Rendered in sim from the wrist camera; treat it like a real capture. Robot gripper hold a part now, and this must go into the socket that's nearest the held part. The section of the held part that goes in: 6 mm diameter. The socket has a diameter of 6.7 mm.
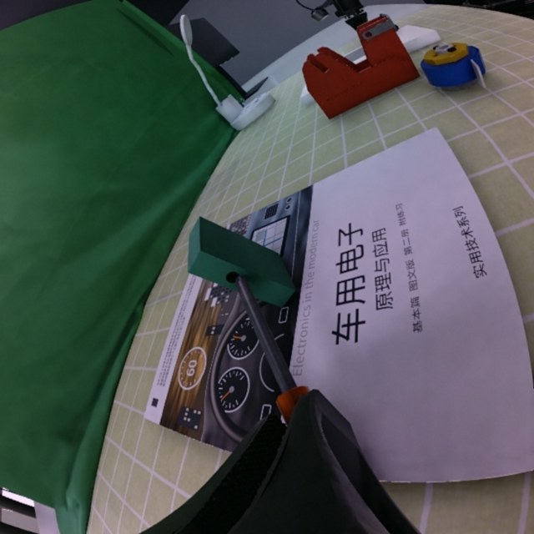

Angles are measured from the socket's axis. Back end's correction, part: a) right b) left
b

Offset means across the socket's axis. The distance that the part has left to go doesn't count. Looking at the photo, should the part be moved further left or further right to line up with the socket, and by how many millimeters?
Further left, 3 mm

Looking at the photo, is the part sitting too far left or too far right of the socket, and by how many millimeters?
Too far right, 3 mm

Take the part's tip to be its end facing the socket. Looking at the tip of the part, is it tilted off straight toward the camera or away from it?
Toward
